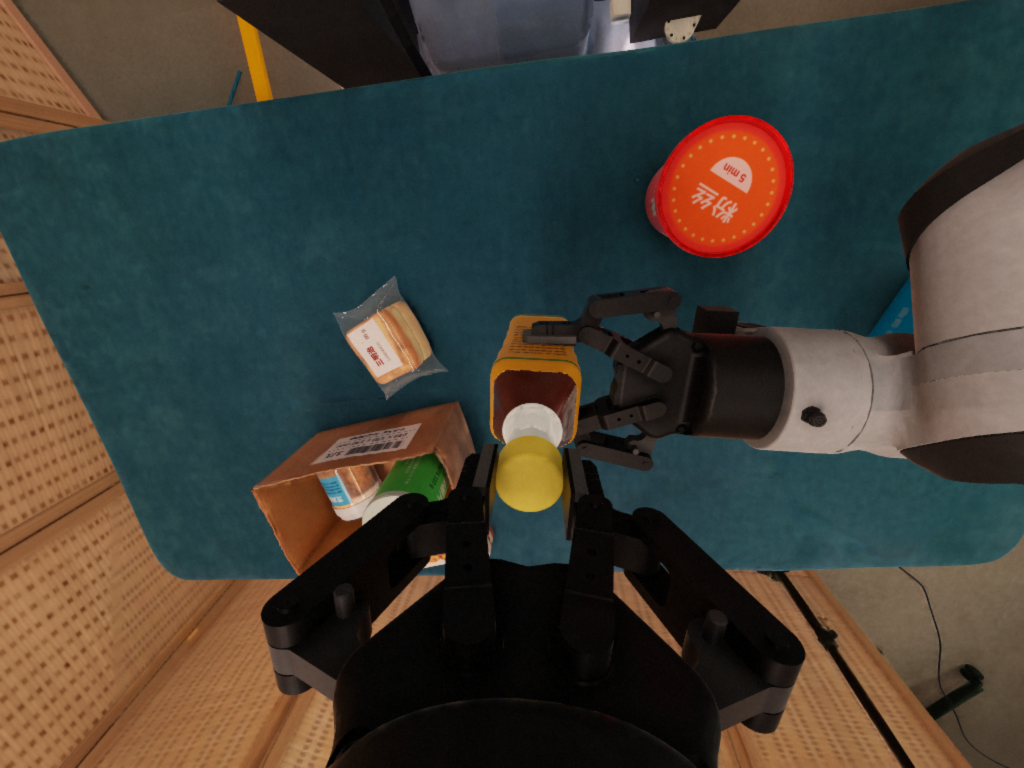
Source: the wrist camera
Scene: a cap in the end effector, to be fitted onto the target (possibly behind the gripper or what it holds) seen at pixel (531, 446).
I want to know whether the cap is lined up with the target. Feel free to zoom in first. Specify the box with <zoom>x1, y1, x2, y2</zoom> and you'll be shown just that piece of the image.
<zoom>460, 390, 590, 520</zoom>
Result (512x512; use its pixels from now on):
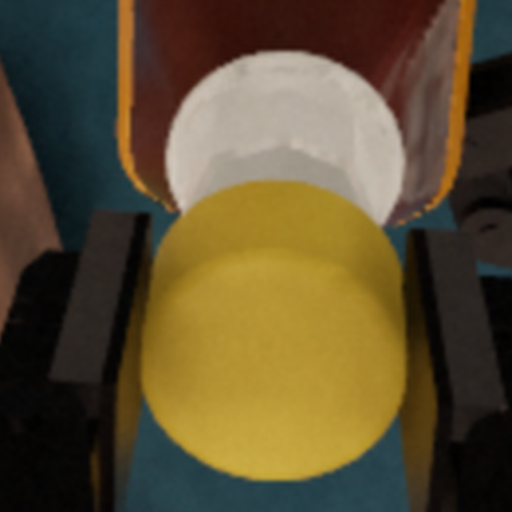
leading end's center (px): (276, 291)
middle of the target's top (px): (280, 223)
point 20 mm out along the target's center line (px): (275, 307)
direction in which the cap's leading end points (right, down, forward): [0.07, -0.35, 0.93]
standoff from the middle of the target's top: 1.32 cm
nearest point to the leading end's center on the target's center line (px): (276, 277)
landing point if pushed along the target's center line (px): (280, 237)
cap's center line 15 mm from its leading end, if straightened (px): (272, 362)

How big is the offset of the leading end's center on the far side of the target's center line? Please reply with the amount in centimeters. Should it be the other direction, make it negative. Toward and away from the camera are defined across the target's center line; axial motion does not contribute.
0.20

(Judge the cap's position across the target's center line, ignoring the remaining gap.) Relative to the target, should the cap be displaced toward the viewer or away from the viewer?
Toward the viewer

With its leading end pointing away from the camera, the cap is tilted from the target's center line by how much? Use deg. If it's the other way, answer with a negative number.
0
